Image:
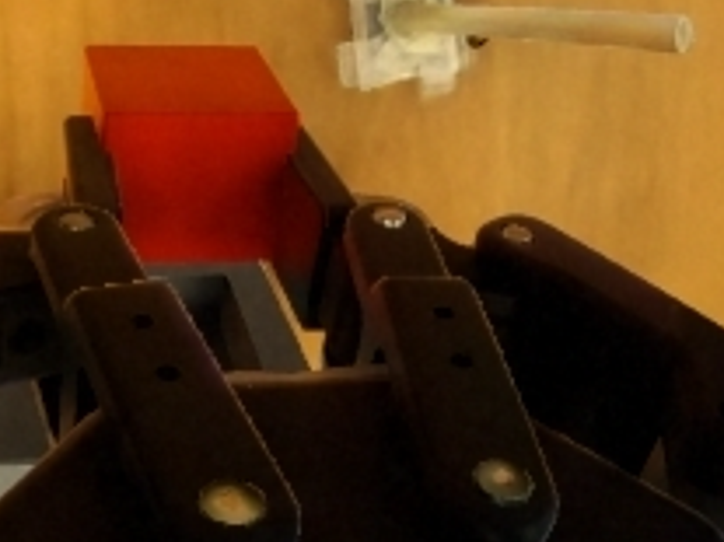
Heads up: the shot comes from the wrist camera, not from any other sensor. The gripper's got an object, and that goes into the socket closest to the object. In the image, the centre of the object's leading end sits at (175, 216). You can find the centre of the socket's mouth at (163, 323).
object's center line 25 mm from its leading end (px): (186, 92)
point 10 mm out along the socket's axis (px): (168, 285)
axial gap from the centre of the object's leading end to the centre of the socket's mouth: 32.3 mm
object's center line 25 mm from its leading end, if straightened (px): (186, 92)

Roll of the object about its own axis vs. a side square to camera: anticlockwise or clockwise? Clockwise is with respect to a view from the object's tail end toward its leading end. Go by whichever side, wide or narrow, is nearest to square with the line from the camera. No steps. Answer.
anticlockwise

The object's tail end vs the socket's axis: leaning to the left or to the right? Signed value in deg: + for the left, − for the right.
0

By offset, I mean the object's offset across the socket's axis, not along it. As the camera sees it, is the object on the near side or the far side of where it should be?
the near side

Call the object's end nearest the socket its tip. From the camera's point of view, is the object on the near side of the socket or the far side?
The near side.
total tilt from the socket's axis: 0°
